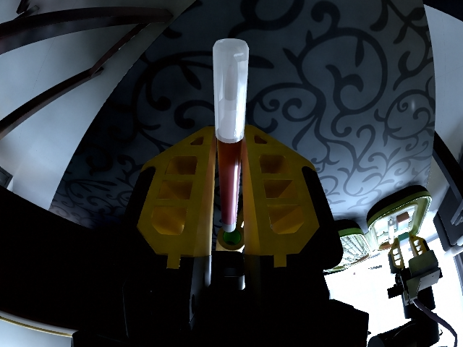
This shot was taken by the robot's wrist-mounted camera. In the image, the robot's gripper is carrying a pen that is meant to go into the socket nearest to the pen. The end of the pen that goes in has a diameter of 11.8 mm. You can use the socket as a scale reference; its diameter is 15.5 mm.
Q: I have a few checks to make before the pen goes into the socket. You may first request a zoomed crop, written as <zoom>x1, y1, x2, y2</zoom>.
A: <zoom>180, 180, 280, 280</zoom>
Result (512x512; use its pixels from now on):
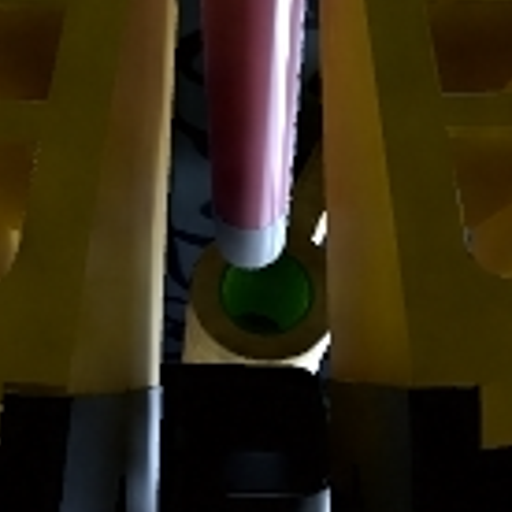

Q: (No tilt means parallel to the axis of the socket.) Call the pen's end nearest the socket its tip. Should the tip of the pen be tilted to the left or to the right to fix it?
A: The tip should be tilted to the left.

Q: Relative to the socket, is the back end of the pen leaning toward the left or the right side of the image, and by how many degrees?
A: Toward the left side, 4 degrees

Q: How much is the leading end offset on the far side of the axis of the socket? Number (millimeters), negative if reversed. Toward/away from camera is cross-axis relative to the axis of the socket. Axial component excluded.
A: -1.0

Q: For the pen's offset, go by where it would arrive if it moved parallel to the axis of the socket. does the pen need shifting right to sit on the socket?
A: yes

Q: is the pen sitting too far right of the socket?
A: no
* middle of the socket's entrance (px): [266, 290]
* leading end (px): [249, 239]
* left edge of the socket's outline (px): [223, 281]
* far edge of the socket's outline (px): [274, 252]
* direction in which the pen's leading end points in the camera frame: [-0.01, 0.62, 0.78]
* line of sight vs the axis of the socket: 23°
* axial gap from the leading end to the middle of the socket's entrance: 22.1 mm
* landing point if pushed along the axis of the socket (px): [239, 290]
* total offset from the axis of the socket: 4.7 mm
